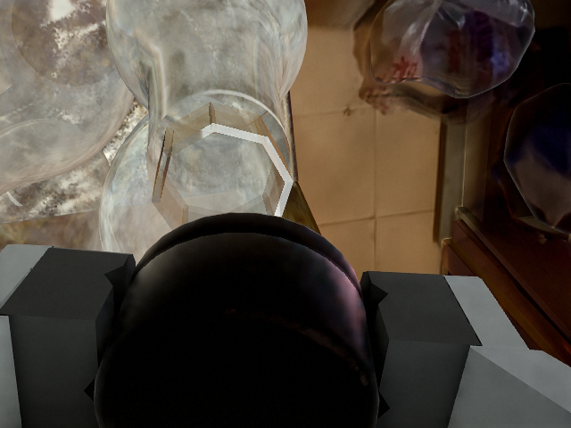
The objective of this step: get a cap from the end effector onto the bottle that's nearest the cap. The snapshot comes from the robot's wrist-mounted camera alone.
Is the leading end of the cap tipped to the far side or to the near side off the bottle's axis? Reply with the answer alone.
Near side
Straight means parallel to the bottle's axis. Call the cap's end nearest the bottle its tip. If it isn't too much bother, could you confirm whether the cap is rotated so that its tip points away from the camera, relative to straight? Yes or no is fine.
No
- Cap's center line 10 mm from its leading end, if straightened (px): (253, 361)
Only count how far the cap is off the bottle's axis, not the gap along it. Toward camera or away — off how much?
3.7 mm away from the camera.
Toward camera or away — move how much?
3.7 mm toward the camera.
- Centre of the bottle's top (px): (223, 191)
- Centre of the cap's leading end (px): (246, 309)
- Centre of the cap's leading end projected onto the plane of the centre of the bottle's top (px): (231, 209)
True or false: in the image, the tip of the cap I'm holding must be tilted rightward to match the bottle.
False
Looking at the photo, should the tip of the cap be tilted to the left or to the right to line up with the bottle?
To the left.
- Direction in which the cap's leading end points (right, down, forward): [0.00, -0.53, 0.85]
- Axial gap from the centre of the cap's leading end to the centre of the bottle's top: 30.0 mm
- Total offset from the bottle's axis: 3.8 mm
